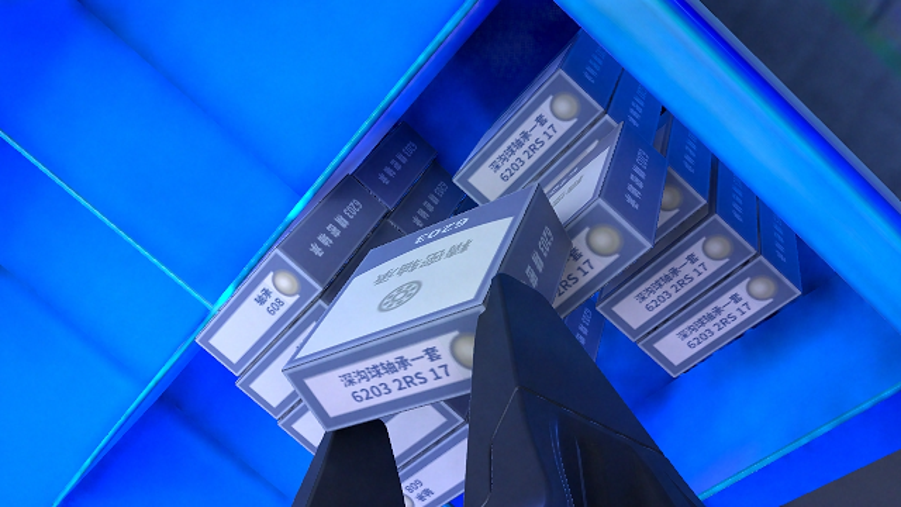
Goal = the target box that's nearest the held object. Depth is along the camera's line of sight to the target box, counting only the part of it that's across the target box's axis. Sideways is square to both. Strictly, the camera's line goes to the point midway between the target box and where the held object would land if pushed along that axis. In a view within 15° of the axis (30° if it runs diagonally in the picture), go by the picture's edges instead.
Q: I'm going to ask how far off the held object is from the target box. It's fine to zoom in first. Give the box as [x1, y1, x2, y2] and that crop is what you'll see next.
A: [220, 0, 720, 500]
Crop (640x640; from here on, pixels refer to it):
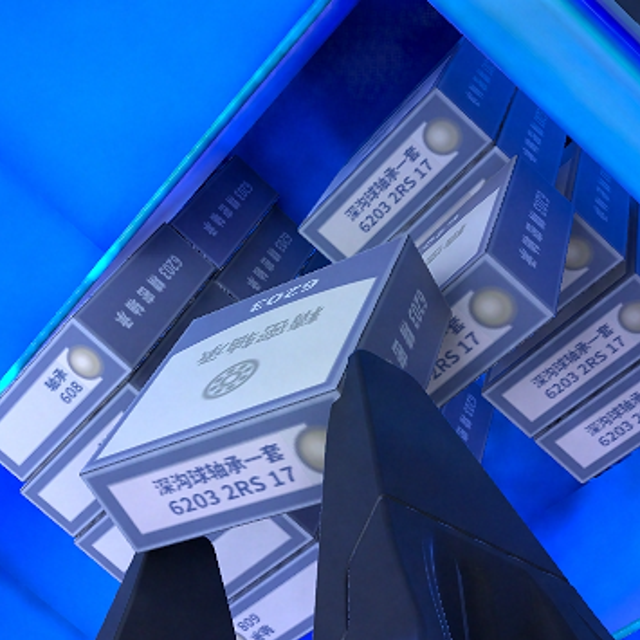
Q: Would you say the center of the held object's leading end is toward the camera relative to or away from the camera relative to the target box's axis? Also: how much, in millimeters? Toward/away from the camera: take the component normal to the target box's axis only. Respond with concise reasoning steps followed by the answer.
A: Leading end at [317, 316], target box at [389, 188]
Gap along the axis ≈ 47.0 mm
Pushed straight on, it lands at [379, 209]
Its miss has a component of 23.2 px away from the camera
Scale that way ≈ 4.35 px/mm
Offset = 23.2 / 4.35 = 5.3 mm
Answer: away, 5.3 mm
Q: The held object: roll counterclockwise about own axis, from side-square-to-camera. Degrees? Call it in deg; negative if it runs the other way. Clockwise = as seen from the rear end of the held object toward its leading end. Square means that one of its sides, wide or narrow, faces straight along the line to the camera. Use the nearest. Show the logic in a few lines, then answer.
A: Across its leading end, its midline runs from [294, 277] to [339, 353]
Square to the camera, that would run from [276, 293] to [358, 338]
So it's rolled about 35° clockwise
Answer: -35
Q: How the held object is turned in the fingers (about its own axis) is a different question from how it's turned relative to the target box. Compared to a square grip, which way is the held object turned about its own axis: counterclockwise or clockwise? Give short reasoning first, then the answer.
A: Across its leading end, its midline runs from [294, 277] to [339, 353]
Square in the fingers, that would run from [282, 285] to [351, 346]
So it's rolled about 20° clockwise
Answer: clockwise
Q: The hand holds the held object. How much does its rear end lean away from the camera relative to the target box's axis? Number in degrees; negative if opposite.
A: +1
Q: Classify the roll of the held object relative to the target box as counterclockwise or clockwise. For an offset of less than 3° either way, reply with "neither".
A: clockwise
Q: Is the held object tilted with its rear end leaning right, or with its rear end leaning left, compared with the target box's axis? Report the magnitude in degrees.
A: right, 1°
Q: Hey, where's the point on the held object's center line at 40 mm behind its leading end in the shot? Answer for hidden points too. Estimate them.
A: [239, 455]
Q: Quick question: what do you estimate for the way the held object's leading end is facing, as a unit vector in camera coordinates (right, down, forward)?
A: [0.29, -0.50, 0.82]
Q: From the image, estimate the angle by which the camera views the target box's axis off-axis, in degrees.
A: 25°
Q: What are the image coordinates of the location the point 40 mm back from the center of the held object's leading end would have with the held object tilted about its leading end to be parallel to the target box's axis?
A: [239, 451]
